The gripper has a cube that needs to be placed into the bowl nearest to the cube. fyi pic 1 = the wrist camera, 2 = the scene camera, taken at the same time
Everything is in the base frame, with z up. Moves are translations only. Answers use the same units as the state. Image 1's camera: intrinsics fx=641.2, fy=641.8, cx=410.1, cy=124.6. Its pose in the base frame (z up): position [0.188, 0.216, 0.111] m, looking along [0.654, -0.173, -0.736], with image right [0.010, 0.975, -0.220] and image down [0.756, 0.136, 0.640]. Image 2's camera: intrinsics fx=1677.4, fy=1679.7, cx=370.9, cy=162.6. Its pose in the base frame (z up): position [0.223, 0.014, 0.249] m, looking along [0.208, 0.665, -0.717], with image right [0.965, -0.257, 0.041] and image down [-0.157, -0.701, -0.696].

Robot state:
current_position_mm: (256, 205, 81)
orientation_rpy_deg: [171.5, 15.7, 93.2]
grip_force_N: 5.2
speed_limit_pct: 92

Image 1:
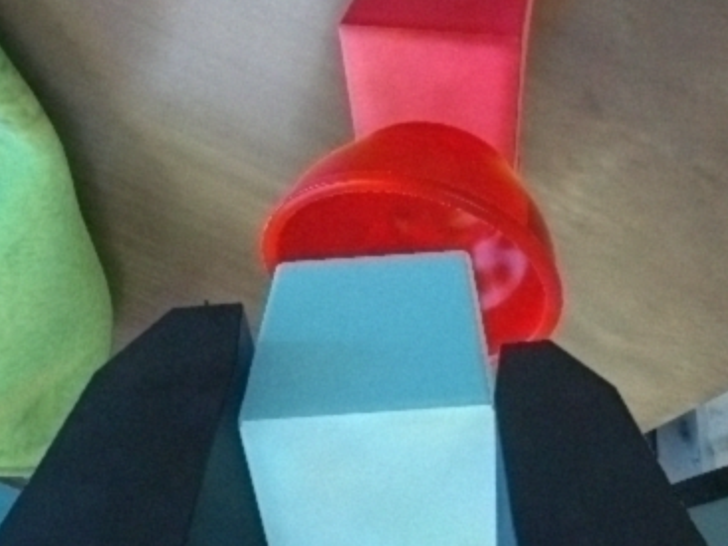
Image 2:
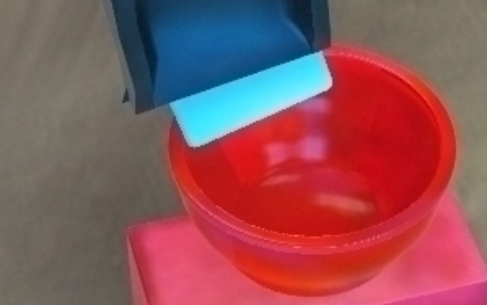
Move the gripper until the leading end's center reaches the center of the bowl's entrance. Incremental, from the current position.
(11, 0, -14)
